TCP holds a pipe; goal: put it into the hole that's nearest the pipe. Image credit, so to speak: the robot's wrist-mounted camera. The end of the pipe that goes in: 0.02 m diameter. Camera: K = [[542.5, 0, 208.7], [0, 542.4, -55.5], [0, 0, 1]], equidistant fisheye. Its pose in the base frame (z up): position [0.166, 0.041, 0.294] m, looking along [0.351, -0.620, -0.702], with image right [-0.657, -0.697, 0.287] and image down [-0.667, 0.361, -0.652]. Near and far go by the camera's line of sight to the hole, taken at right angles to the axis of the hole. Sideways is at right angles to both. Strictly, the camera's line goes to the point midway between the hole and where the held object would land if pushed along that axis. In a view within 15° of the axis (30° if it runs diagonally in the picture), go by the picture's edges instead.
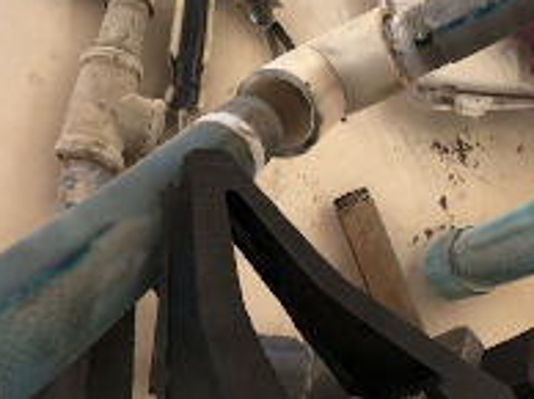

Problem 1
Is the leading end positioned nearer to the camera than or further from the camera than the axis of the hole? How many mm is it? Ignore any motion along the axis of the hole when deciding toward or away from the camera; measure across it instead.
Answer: Further, 6.6 mm

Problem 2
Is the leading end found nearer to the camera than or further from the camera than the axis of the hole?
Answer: Further

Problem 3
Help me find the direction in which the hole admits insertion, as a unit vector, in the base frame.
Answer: [-0.02, -0.91, -0.41]

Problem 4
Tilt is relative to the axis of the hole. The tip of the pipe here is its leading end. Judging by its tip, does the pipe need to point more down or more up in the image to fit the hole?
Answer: down

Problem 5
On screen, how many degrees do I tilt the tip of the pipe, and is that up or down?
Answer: 4°, down

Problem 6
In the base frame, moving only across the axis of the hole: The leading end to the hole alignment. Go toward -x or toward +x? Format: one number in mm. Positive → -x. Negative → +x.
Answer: 1.8

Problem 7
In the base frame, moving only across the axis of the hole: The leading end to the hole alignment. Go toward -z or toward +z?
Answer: +z

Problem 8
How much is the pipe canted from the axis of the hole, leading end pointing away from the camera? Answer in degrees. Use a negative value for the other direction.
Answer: 1

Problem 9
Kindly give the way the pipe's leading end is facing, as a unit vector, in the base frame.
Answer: [0.06, -0.90, -0.42]
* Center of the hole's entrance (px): (276, 114)
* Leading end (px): (249, 129)
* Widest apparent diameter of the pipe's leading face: 72 px
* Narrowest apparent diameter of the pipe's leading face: 60 px
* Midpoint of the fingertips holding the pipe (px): (164, 186)
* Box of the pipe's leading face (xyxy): [217, 95, 283, 161]
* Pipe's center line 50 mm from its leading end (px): (146, 219)
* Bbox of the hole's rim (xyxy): [243, 78, 311, 149]
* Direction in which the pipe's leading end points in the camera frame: [0.47, -0.09, 0.88]
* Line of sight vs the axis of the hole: 32°
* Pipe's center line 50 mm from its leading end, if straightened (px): (132, 206)
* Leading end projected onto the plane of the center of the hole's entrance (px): (258, 123)
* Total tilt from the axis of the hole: 4°
